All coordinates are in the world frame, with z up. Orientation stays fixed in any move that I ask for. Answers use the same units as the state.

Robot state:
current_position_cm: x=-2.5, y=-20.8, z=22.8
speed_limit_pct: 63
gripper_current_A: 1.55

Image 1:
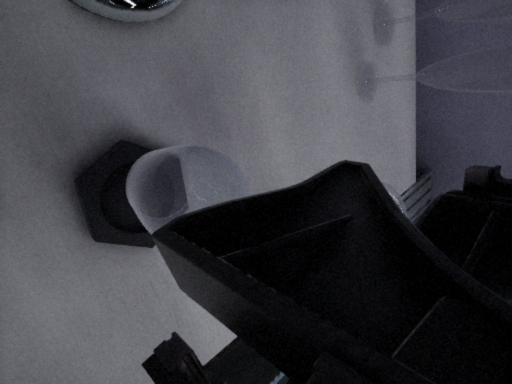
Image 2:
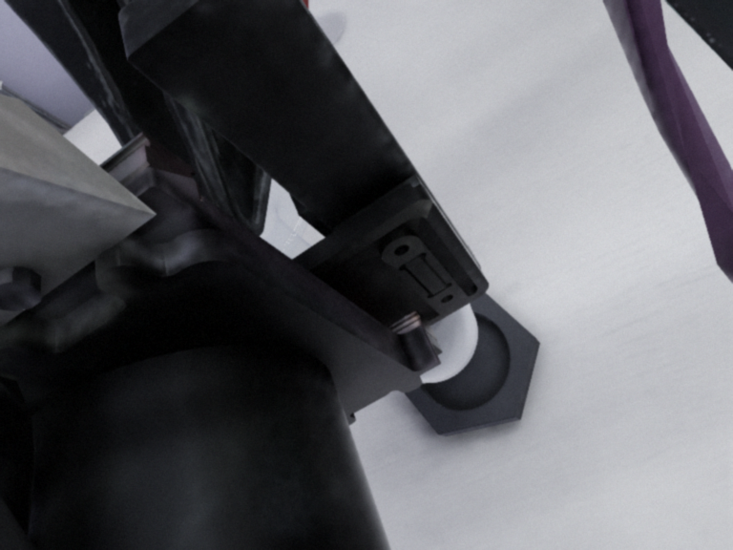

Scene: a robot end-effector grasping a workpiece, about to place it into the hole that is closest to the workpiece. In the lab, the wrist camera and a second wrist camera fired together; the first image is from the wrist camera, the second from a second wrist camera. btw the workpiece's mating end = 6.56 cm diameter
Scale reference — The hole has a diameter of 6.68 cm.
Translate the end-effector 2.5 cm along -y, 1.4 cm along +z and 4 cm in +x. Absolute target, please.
x=1.5, y=-23.3, z=24.2
